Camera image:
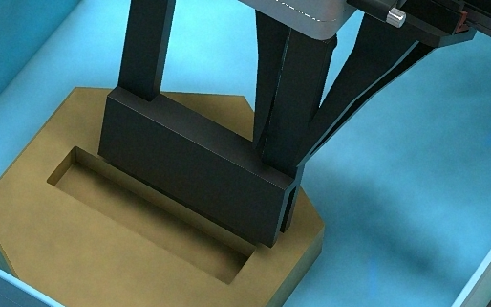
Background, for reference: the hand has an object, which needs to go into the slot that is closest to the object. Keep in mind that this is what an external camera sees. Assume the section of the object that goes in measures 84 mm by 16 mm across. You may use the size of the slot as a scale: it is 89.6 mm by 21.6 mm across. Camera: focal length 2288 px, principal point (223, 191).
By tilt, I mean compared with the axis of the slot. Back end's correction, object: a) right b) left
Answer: b
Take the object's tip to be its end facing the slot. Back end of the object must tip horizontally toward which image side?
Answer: Left
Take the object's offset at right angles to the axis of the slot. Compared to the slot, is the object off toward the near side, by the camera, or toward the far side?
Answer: Toward the far side, 9.4 mm.
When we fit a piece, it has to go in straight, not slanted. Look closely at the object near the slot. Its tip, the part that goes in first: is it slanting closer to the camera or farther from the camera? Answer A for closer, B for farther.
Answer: A
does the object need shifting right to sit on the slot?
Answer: no
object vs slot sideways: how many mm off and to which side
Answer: 17.1 mm, right
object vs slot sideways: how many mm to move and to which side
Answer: 17.1 mm, left
